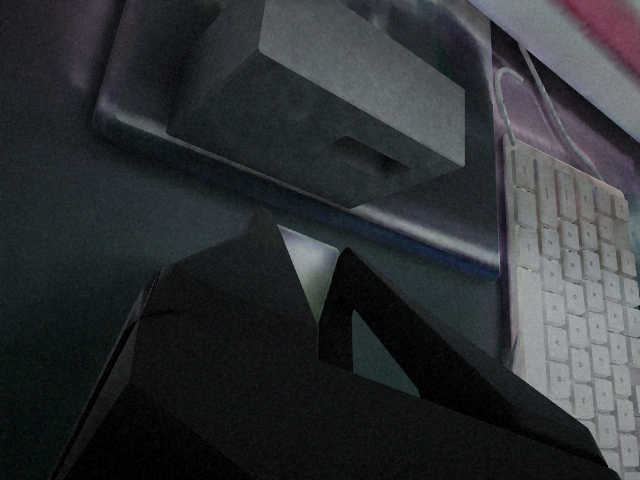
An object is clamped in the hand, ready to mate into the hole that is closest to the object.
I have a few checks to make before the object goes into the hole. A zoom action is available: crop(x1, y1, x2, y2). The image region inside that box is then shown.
crop(140, 0, 510, 370)
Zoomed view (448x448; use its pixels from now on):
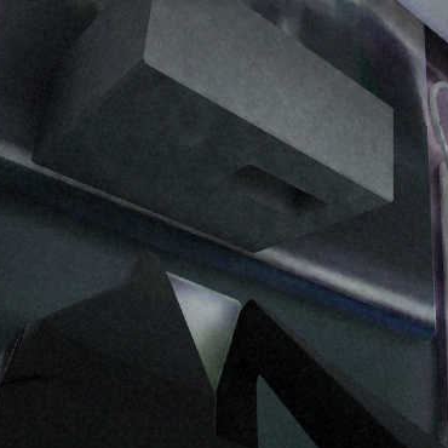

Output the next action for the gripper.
Swing the object's tail end 12 degrees right and 2 degrees away from the camera, pivoting on its leading end. Turn it 21 degrees clockwise, as seen from its tail end. Move the object 18.3 mm right and 10.2 mm away from the camera. Then slide it straight in.

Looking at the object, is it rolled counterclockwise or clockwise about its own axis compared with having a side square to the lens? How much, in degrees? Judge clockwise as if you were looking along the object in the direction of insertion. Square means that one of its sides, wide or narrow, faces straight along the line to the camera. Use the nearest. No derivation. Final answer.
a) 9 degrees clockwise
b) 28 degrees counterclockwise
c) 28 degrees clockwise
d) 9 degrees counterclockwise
a
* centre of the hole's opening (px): [274, 193]
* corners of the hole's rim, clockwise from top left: [216, 181], [249, 163], [329, 204], [295, 218]
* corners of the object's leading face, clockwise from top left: [145, 261], [244, 301], [232, 310], [137, 273]
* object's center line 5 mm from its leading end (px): [184, 306]
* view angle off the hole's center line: 62 degrees
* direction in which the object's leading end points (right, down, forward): [0.29, -0.89, 0.35]
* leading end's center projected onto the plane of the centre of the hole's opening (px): [204, 167]
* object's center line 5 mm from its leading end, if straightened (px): [188, 307]
